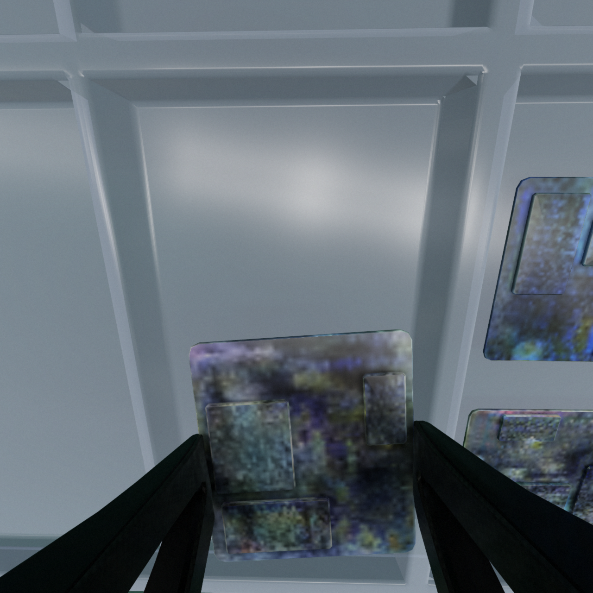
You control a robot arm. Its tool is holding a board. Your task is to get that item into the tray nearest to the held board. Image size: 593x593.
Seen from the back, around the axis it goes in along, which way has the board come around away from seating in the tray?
Counterclockwise

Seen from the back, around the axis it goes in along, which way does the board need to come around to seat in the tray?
Clockwise

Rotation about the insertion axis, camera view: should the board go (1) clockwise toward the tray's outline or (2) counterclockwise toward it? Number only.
1

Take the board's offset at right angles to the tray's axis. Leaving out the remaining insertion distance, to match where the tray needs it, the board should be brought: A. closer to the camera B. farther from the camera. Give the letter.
A

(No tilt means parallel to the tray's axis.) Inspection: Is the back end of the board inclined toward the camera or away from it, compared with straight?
The back end is inclined 10° toward the camera.

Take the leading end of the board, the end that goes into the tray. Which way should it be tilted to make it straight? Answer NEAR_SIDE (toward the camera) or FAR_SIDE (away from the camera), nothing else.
NEAR_SIDE

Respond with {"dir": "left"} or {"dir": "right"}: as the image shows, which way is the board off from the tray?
{"dir": "right"}

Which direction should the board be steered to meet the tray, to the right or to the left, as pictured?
It should be steered to the left.
